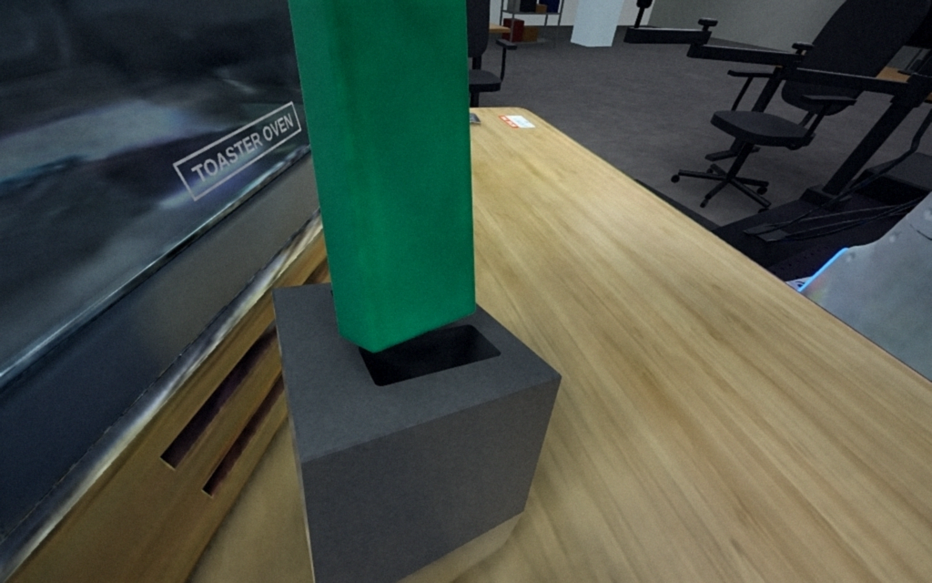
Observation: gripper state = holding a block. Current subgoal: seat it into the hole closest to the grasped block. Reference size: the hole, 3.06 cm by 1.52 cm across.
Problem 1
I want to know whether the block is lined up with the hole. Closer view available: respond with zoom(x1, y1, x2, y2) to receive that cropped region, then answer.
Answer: zoom(180, 0, 710, 530)
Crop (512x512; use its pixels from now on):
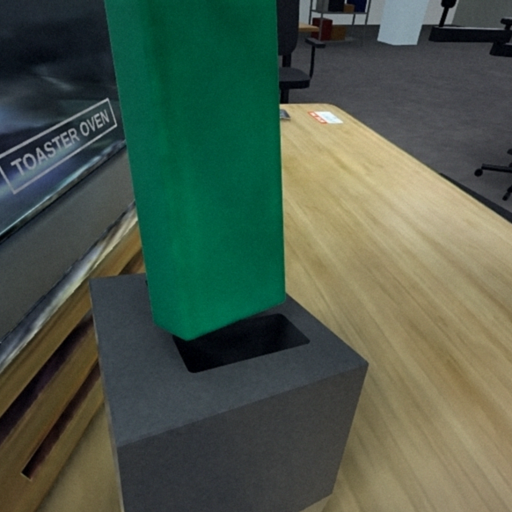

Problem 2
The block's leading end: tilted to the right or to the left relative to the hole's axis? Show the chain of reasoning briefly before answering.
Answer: Leading end at (224, 313)
50 mm back along its center line: (203, 74)
If it were straight, that would be at (238, 67)
The difference has a component of 38.3 px to the left
At about 5.52 px/mm, that's 38.3 / 5.52 = 6.9 mm
Its tail end leans asin(6.9 / 50) = 8° that way, so its leading end points to the right
So: right

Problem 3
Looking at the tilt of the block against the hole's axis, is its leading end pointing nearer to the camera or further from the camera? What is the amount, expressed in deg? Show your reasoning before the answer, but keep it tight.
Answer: If it were straight, the block would be seen about 59° from end-on
It's seen about 69° from end-on
Its tail end leans 69 - 59 = 10° further from the camera, so its leading end points nearer to the camera
So: 10° nearer

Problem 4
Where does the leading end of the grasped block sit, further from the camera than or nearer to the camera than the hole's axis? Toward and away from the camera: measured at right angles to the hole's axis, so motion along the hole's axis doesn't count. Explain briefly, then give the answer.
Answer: Leading end at (224, 313), hole at (243, 338)
Gap along the axis ≈ 5.7 mm
Pushed straight in, it lands at (223, 333)
Its miss has a component of 3.8 px further from the camera
Scale that way ≈ 2.37 px/mm
Offset = 3.8 / 2.37 = 1.6 mm
So: further

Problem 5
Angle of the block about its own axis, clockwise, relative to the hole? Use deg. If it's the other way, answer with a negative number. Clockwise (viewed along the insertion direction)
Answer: -16

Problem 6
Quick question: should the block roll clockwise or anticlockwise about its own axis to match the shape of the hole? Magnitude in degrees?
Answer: 16° clockwise

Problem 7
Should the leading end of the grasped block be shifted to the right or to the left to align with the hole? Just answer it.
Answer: right

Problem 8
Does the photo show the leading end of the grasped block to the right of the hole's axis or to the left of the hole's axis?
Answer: left
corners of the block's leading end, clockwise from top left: (151, 325), (250, 292), (288, 302), (186, 344)
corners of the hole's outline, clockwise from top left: (170, 334), (281, 312), (312, 342), (189, 374)
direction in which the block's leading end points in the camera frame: [0.04, 0.96, 0.28]
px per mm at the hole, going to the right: 4.2
